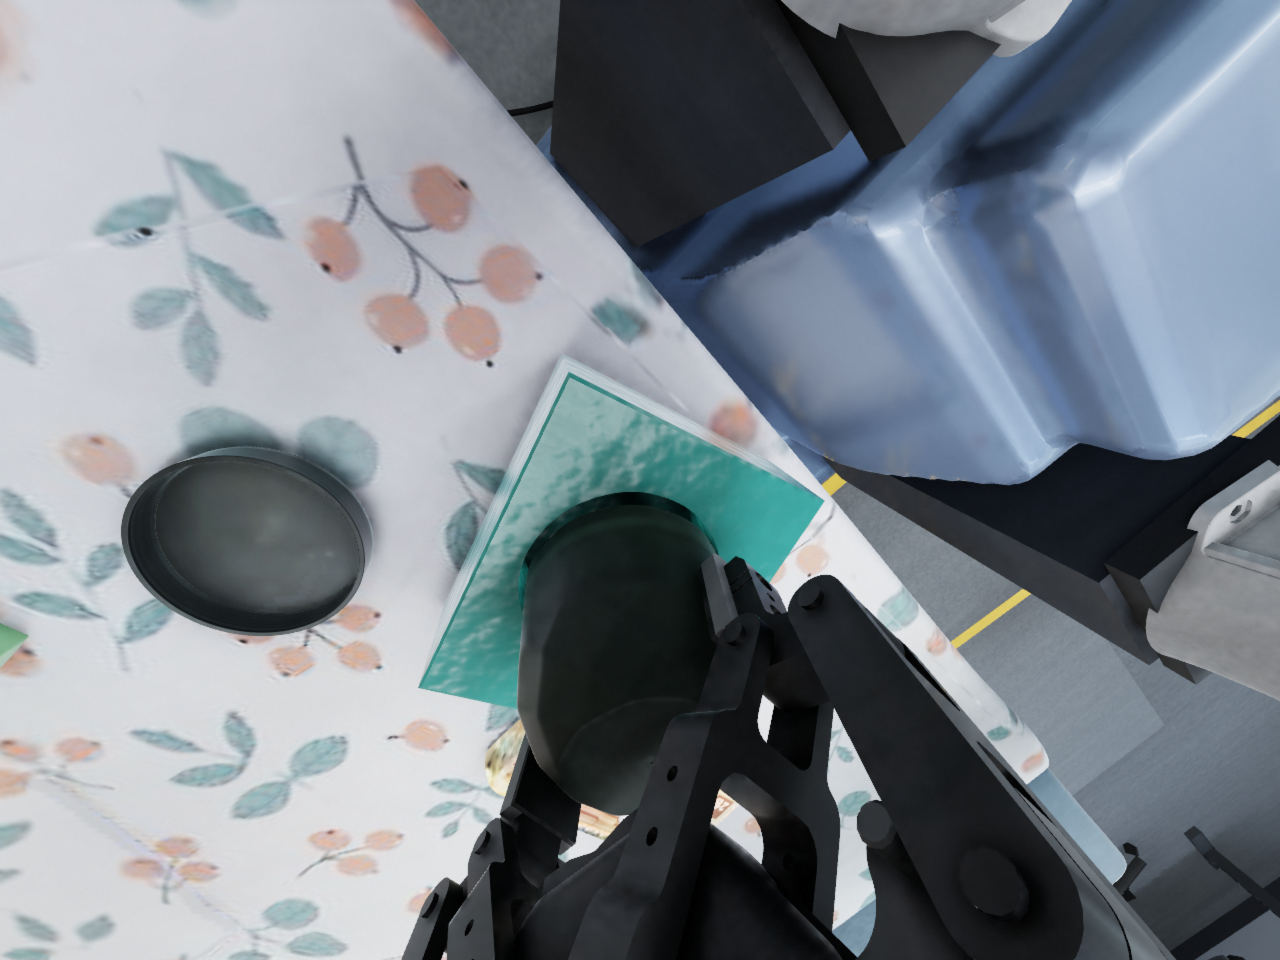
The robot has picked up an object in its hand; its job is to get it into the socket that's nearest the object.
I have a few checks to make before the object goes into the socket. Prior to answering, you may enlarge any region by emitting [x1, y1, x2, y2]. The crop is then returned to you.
[380, 390, 830, 840]
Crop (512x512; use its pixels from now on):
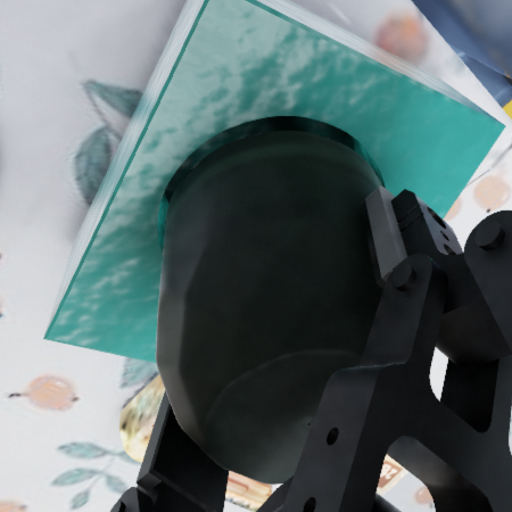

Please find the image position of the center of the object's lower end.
(279, 229)

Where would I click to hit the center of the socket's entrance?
(276, 222)

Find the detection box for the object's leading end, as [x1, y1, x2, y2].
[165, 130, 388, 311]

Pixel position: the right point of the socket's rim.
(385, 188)

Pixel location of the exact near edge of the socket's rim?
(247, 121)

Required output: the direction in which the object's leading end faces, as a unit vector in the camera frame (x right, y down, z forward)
[-0.12, -0.43, 0.90]

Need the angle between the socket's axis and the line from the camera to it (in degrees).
36

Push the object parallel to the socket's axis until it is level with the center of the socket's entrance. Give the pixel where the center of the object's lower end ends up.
(277, 221)

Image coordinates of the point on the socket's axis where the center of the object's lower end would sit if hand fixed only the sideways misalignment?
(279, 230)

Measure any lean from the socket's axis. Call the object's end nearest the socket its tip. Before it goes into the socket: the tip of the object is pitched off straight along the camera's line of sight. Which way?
Toward the lens

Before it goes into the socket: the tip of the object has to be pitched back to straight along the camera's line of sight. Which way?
Away from the lens

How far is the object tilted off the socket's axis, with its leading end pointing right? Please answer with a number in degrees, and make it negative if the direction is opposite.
5

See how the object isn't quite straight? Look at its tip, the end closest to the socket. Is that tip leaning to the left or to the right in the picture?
Right

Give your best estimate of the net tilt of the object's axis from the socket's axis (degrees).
5
